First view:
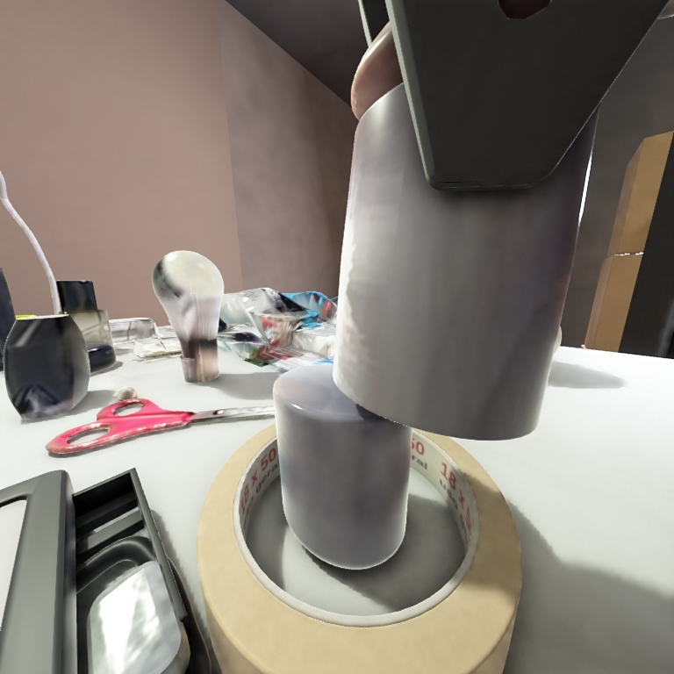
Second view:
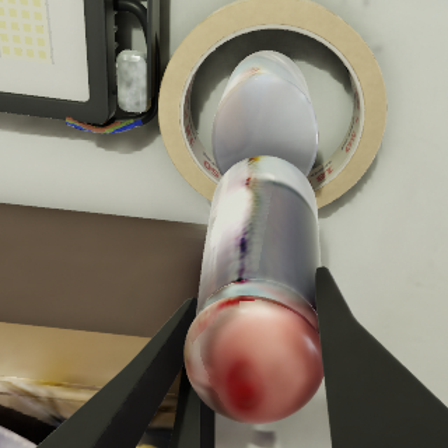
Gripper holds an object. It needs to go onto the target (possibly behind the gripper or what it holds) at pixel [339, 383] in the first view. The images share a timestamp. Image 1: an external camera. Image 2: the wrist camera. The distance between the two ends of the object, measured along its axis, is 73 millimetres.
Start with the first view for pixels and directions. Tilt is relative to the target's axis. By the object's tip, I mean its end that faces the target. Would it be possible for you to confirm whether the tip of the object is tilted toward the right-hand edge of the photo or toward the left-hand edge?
It is tilted toward the left-hand edge.

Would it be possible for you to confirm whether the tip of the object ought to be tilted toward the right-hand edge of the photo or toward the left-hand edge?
It ought to be tilted toward the right-hand edge.

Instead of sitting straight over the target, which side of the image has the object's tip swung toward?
Left

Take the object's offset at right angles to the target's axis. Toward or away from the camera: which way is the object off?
Toward the camera

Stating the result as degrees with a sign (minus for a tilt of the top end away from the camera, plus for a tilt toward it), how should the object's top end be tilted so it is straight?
-2°

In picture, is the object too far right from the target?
Yes

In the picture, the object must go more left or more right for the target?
More left
